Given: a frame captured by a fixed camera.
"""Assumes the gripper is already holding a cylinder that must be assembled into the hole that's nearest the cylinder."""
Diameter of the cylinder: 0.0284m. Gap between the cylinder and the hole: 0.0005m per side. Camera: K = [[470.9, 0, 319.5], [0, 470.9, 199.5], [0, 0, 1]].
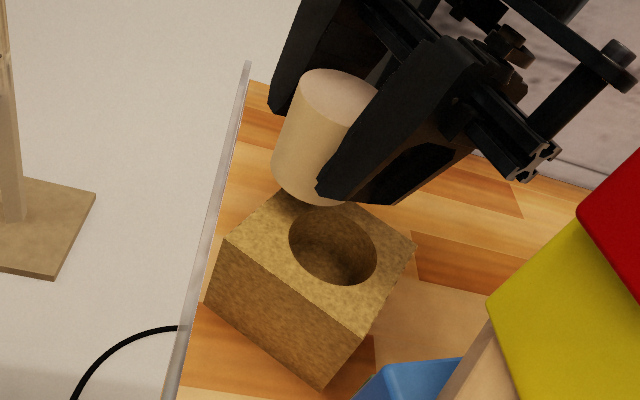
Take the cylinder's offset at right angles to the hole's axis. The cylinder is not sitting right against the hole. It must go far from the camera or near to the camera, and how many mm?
Near to the camera, by 14 mm.
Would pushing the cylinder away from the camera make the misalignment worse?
Yes
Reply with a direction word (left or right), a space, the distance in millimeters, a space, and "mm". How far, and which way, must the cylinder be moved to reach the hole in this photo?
right 16 mm
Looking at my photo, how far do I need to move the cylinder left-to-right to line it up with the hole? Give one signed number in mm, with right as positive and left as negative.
+16 mm
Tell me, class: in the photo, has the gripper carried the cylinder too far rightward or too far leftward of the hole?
It has carried it too far leftward.
